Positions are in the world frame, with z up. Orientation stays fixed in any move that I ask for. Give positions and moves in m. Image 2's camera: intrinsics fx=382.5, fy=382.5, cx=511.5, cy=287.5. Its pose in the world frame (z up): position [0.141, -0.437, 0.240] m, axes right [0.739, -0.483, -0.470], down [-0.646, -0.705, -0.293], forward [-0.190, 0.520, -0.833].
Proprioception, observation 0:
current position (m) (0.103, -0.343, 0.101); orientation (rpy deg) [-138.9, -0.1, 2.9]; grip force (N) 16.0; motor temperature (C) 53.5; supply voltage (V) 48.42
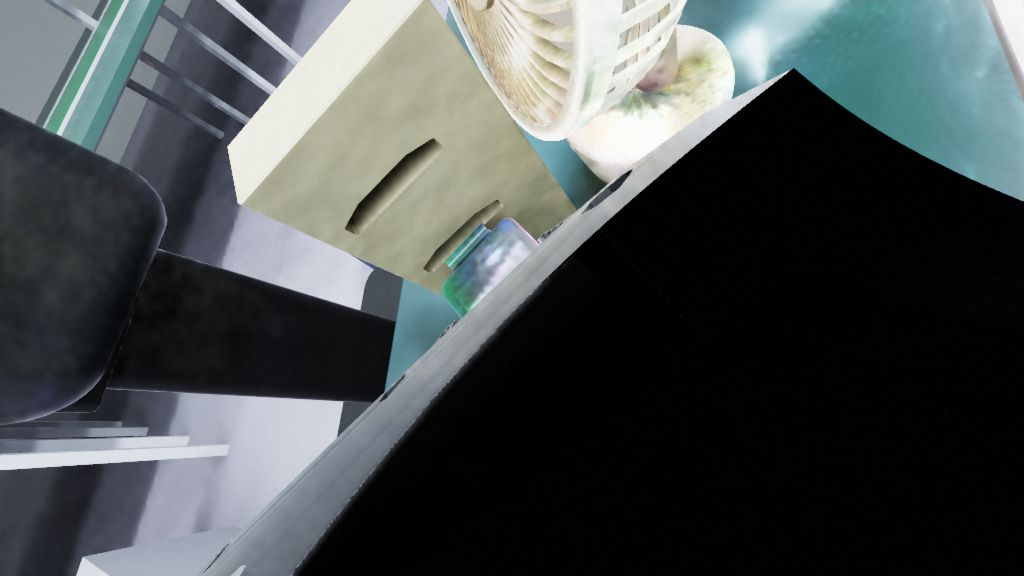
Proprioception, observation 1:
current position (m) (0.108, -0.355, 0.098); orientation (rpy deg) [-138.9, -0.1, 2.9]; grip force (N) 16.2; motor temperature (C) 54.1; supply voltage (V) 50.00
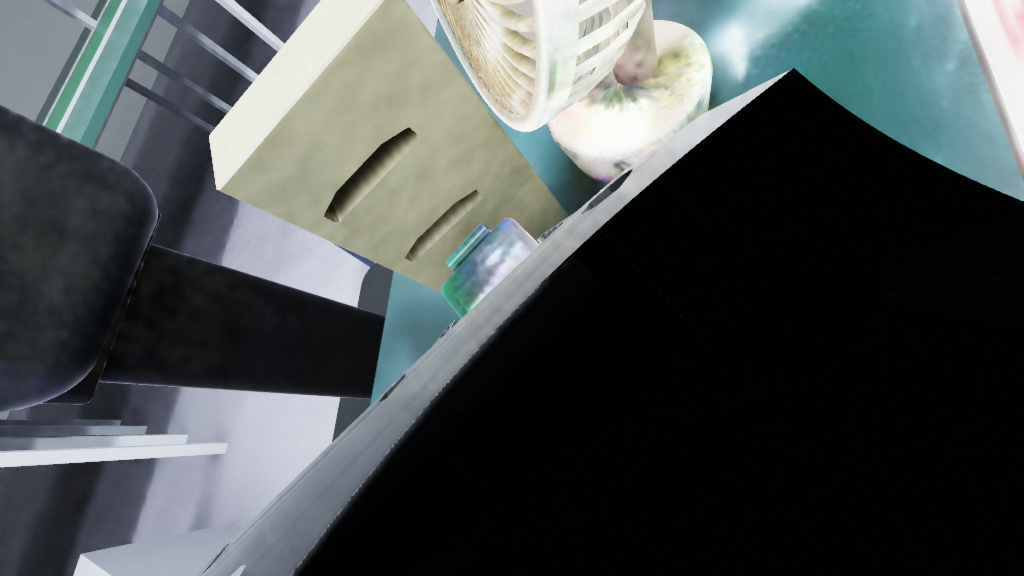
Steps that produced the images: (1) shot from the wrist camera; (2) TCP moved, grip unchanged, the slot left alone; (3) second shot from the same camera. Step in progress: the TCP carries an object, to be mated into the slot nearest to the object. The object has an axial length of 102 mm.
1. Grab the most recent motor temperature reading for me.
54.1 C

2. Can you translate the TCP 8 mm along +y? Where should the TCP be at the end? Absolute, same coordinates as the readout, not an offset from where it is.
(0.108, -0.347, 0.098)
